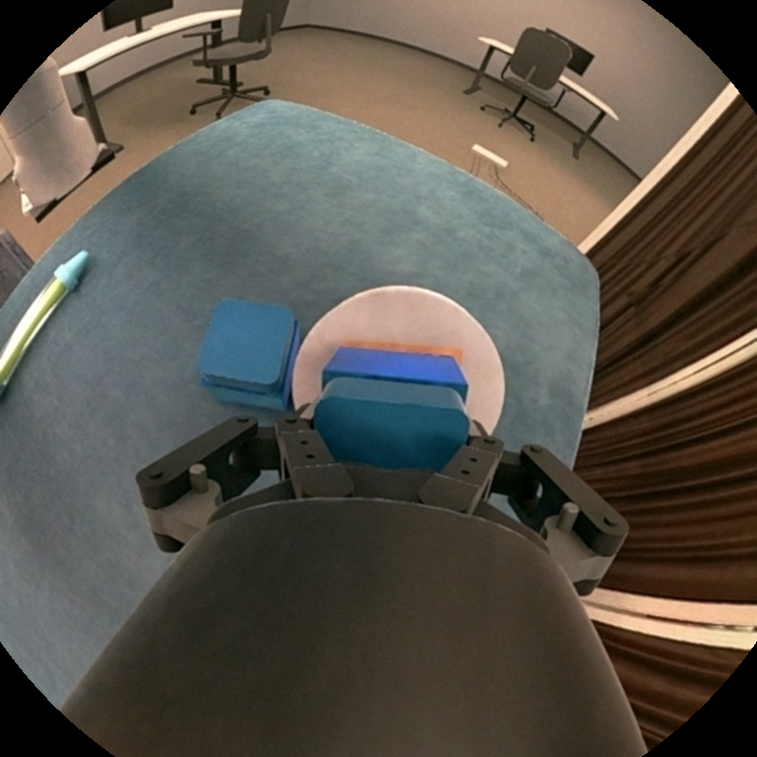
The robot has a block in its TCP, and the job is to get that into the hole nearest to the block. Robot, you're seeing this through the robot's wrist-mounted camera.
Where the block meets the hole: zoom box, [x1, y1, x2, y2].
[270, 310, 540, 580]
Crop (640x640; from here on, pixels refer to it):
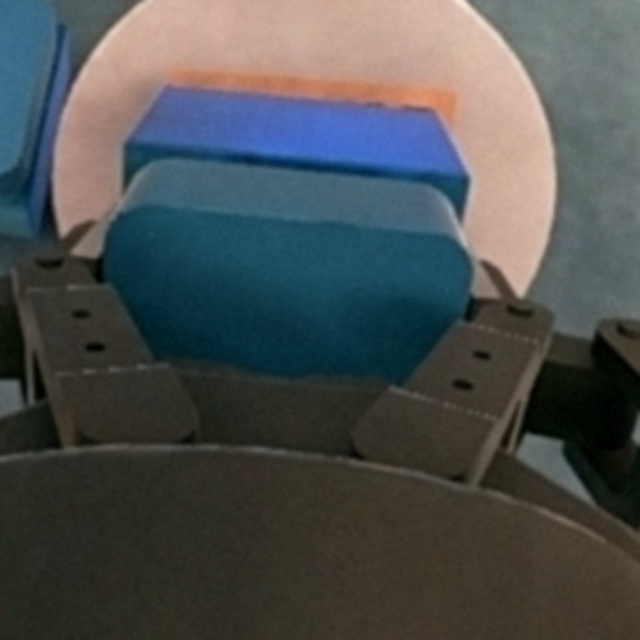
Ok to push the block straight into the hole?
No. Move the block 3.2 mm right and 7.2 mm away from the camera. Then push it straight in.
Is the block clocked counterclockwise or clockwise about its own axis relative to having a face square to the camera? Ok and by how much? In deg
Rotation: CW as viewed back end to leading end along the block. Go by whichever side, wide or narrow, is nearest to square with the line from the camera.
Clockwise, 1°
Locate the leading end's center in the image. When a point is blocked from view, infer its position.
(288, 225)
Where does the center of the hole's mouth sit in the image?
(302, 213)
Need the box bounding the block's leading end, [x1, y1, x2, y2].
[155, 84, 440, 345]
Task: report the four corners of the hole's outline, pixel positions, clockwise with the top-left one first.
(186, 89), (436, 108), (403, 321), (182, 303)
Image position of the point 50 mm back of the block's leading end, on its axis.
(278, 349)
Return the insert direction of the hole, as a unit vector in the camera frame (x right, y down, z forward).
[0.08, -0.37, 0.93]
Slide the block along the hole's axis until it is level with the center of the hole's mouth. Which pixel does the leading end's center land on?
(291, 187)
